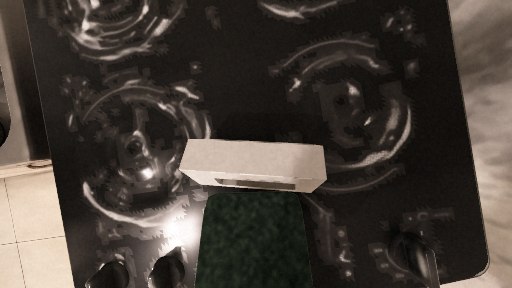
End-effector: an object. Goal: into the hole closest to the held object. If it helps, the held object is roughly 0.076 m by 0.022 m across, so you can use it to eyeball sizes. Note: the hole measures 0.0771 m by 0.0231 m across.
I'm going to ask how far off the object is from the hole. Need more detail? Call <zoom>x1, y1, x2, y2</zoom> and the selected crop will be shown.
<zoom>190, 108, 370, 288</zoom>
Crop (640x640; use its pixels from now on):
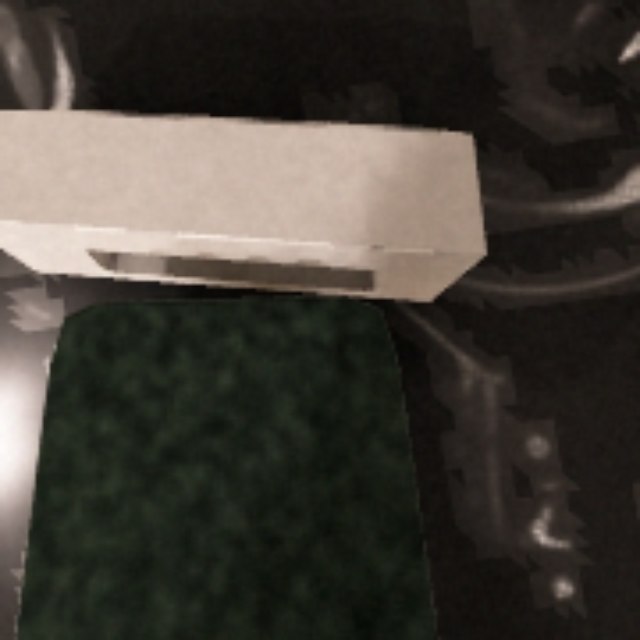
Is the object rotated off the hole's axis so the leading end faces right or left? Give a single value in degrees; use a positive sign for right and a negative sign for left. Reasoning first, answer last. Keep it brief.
Leading end at (223, 304)
50 mm back along its center line: (226, 561)
If it were straight, that would be at (200, 559)
The difference has a component of 26.2 px right
At about 4.99 px/mm, that's 26.2 / 4.99 = 5.3 mm
Its rear end leans asin(5.3 / 50) = 6° that way, so its leading end points left
So: -6
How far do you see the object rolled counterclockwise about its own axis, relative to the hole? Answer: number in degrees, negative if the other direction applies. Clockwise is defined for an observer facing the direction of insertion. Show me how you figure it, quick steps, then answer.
Across its leading end, its midline runs from (92, 308) to (355, 301)
Matched to the hole, that would run from (93, 308) to (356, 300)
So it's rolled about 2° clockwise
So: -2
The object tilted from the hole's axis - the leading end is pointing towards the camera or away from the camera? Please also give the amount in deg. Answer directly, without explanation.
away, 1°
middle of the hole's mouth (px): (235, 271)
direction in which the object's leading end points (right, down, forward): [-0.02, -0.88, 0.48]
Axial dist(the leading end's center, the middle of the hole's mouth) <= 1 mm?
no
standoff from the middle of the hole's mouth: 11.0 mm
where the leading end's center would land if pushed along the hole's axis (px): (227, 259)
